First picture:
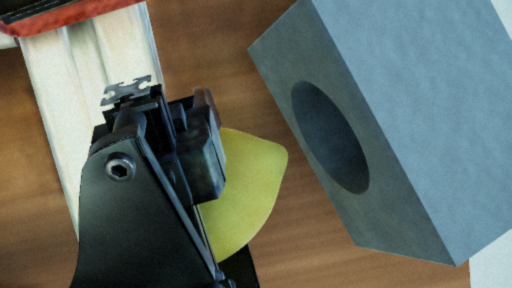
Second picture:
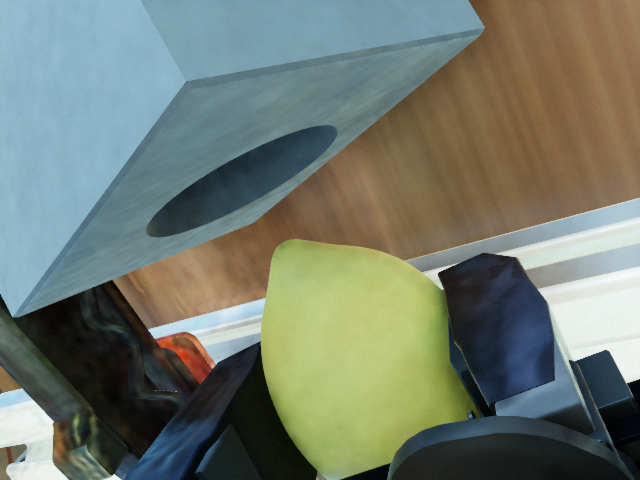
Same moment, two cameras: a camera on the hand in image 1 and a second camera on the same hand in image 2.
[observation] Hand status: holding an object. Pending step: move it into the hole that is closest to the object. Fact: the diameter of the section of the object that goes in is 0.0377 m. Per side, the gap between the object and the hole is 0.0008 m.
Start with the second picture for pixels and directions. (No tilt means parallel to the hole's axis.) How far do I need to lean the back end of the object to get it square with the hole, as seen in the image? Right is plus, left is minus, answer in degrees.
-7°

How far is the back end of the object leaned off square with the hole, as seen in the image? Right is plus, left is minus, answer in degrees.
7°

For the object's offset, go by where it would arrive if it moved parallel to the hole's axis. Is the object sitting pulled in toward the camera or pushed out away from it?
Pushed out away from the camera, 4.1 mm.

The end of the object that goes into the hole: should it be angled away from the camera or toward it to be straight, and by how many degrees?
Away from the camera, 9°

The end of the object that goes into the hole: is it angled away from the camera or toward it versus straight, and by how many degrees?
Toward the camera, 9°

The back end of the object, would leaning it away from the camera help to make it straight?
No
